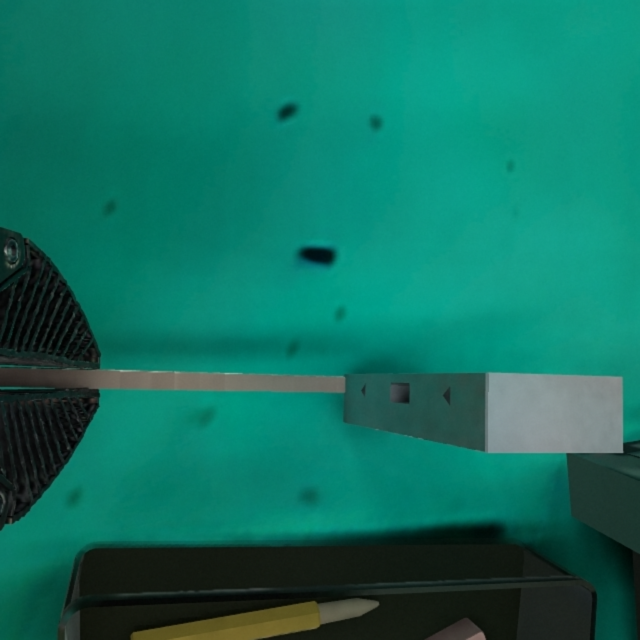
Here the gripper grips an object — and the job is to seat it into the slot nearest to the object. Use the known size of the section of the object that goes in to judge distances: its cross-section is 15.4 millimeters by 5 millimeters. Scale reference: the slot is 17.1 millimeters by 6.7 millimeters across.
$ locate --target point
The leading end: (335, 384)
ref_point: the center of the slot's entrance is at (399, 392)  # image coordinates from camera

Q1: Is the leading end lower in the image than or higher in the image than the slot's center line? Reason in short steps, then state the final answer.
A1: Leading end at (335, 384), slot at (399, 392)
Gap along the axis ≈ 23.1 mm
Pushed straight in, it lands at (402, 385)
Its miss has a component of 7.0 px toward the top of the picture
Scale that way ≈ 3.05 px/mm
Offset = 7.0 / 3.05 = 2.3 mm
Final answer: Higher

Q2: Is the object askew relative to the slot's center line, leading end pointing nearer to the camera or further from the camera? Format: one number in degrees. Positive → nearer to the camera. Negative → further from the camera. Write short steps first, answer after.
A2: If it were straight, the object would be seen about 73° from end-on
It's seen about 60° from end-on
Its back end leans 73 - 60 = 13° nearer to the camera, so its leading end points further from the camera
Final answer: -13

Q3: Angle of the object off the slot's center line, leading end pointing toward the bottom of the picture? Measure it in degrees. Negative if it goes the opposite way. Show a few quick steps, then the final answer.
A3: Leading end at (335, 384)
50 mm back along its center line: (183, 380)
If it were straight, that would be at (176, 379)
The difference has a component of 0.8 px toward the bottom of the picture
At about 3.42 px/mm, that's 0.8 / 3.42 = 0.2 mm
Its back end leans asin(0.2 / 50) = 0° that way
Final answer: 0
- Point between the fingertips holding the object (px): (55, 377)
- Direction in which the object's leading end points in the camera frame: [0.88, 0.06, 0.47]
